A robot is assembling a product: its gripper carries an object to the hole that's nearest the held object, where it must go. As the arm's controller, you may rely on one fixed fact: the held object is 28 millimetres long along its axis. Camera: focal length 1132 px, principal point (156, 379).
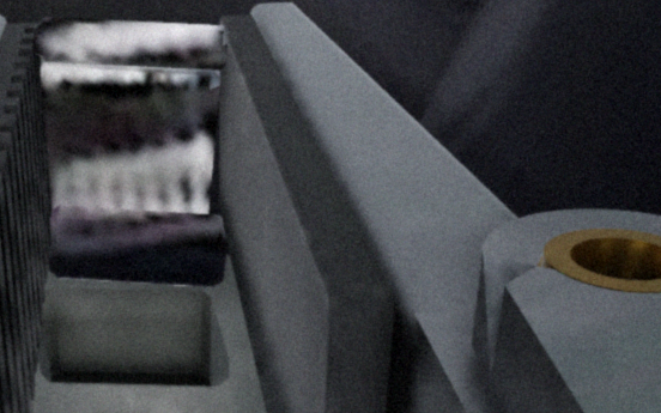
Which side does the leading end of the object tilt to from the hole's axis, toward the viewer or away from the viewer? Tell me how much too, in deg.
toward, 2°
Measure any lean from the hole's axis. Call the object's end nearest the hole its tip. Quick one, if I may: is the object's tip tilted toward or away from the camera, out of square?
Toward
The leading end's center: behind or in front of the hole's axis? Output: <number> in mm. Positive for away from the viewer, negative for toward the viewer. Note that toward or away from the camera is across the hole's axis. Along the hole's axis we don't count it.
0
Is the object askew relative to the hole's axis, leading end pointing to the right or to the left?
left
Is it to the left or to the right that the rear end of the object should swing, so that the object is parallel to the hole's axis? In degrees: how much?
left, 4°
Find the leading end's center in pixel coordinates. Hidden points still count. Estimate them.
(132, 256)
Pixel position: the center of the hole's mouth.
(130, 334)
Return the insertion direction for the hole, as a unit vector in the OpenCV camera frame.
[0.02, 0.66, 0.75]
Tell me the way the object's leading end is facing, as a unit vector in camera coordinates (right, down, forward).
[-0.04, 0.69, 0.72]
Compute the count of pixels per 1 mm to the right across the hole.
8.6
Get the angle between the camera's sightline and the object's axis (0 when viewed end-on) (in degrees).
50°
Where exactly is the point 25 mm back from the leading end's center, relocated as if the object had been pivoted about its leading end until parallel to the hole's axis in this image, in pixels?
(121, 53)
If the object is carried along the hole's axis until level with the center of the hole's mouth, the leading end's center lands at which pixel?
(136, 335)
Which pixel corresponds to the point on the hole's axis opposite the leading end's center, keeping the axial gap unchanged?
(126, 256)
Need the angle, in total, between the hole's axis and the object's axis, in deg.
4°
